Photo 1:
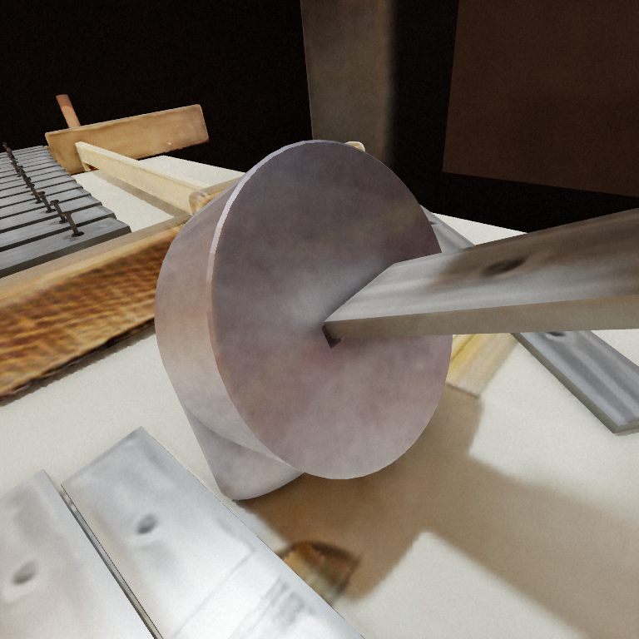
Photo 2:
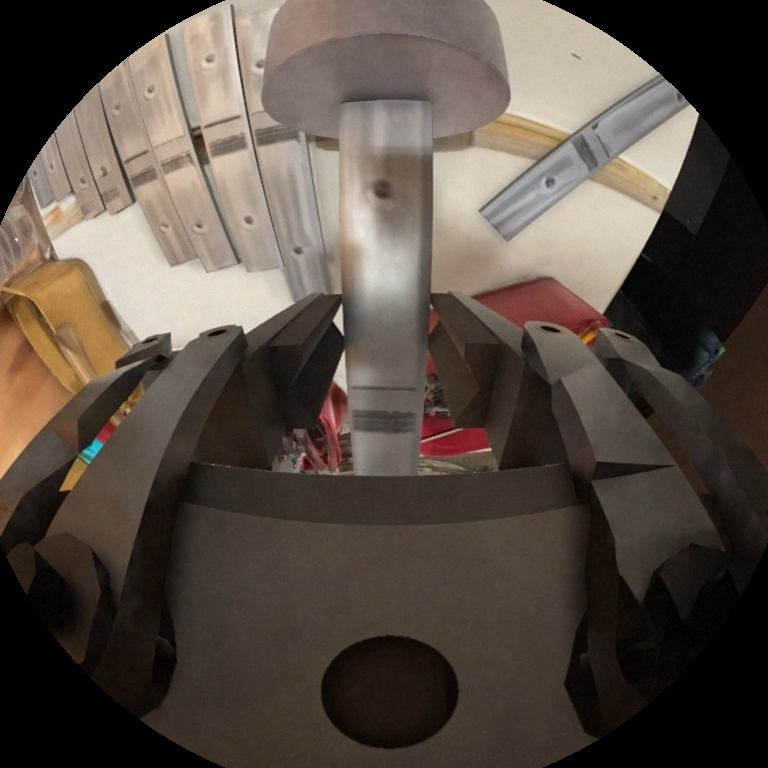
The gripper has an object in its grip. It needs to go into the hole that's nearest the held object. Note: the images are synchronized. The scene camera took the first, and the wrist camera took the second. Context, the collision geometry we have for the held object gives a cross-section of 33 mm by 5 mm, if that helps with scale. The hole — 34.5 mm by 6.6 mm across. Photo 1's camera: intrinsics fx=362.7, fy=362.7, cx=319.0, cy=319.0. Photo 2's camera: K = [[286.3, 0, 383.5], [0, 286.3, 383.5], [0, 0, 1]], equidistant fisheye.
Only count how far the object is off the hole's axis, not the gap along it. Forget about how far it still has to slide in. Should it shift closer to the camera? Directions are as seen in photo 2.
No
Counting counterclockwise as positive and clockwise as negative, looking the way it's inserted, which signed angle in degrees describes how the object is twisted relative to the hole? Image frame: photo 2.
3°
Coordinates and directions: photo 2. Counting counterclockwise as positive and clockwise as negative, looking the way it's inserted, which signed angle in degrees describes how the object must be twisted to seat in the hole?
-3°
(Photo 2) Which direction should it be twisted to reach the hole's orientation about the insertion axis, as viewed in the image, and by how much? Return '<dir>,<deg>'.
clockwise,3
